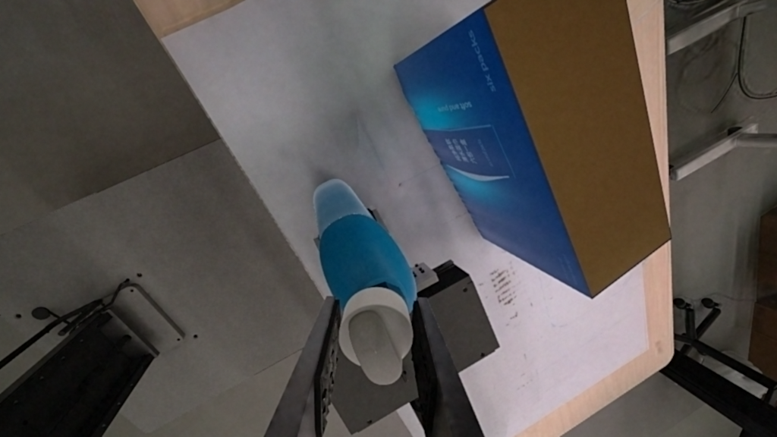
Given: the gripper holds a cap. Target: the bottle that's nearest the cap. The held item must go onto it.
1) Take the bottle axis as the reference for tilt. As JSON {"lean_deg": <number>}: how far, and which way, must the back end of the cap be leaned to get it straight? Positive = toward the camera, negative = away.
{"lean_deg": -6}

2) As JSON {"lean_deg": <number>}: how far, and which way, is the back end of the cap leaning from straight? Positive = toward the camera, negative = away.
{"lean_deg": 6}

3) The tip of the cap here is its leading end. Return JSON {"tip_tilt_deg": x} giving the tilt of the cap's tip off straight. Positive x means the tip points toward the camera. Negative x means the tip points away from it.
{"tip_tilt_deg": -6}

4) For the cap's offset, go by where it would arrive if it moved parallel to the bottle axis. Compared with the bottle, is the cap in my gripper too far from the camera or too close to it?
It's too close to the camera.

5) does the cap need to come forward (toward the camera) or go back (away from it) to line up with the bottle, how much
back, 14 mm

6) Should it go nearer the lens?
No

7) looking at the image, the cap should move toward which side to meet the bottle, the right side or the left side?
the right side

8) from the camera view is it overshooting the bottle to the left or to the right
to the left

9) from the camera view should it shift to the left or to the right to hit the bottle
to the right

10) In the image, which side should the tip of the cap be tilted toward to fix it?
Left
